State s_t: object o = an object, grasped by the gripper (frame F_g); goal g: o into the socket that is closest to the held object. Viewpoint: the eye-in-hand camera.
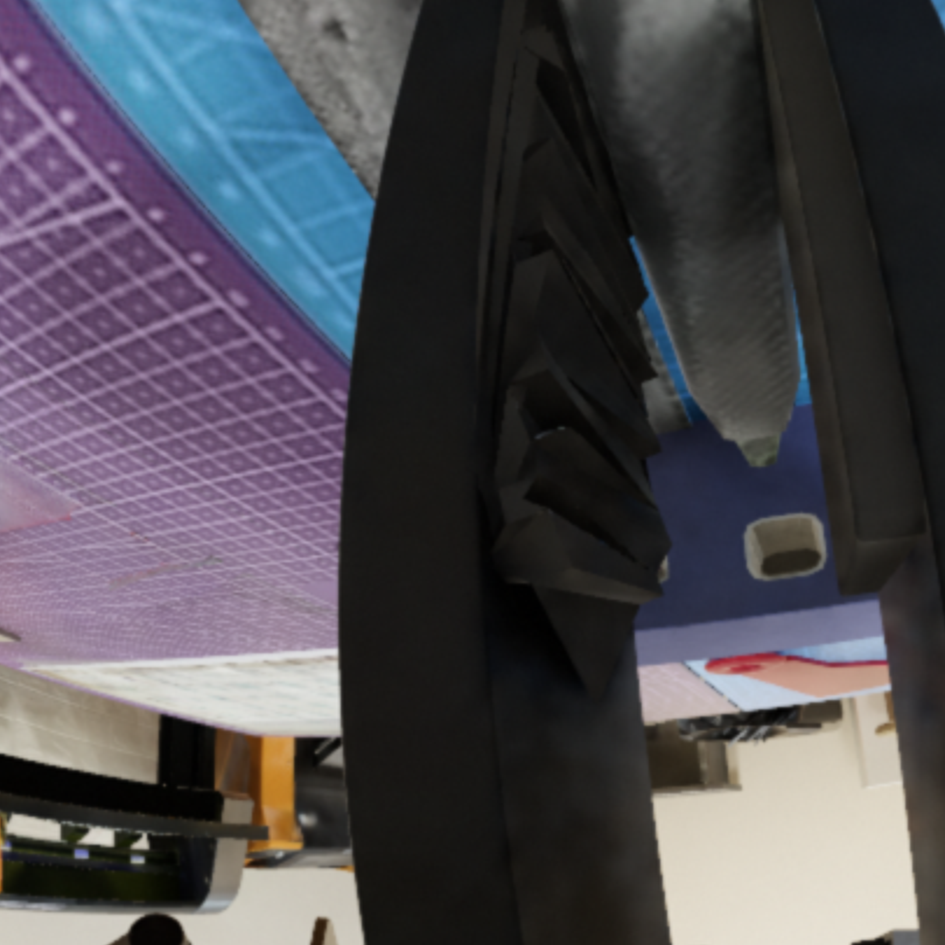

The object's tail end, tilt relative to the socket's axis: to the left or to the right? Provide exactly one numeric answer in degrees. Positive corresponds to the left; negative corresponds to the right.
-1

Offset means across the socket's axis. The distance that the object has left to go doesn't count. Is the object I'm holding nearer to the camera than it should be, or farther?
It's farther than it should be.

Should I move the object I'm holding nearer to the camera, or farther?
I should move it nearer.

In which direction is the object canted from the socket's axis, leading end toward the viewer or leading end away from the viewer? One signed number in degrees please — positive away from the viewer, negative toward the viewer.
1
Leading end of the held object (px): (763, 464)
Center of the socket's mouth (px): (784, 546)
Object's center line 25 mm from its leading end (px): (745, 384)
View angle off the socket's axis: 19°
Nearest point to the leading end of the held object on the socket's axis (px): (774, 511)
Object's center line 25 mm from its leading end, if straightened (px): (740, 382)
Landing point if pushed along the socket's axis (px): (774, 503)
